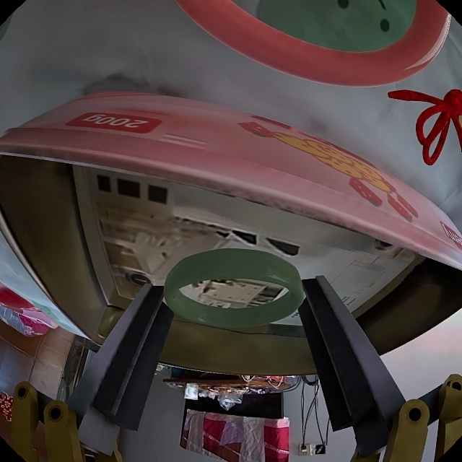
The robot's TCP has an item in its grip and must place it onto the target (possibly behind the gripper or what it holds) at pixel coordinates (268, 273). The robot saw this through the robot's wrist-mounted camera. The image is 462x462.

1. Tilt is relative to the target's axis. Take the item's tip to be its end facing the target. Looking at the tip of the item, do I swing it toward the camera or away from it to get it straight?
Away
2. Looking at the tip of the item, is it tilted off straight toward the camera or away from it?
Toward
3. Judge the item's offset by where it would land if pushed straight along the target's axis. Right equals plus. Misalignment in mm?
-18.3 mm
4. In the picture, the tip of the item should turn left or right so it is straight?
right
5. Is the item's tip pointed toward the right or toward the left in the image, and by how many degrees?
Toward the left, 1.7°
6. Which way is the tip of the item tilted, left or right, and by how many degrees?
Left, 1.7 degrees
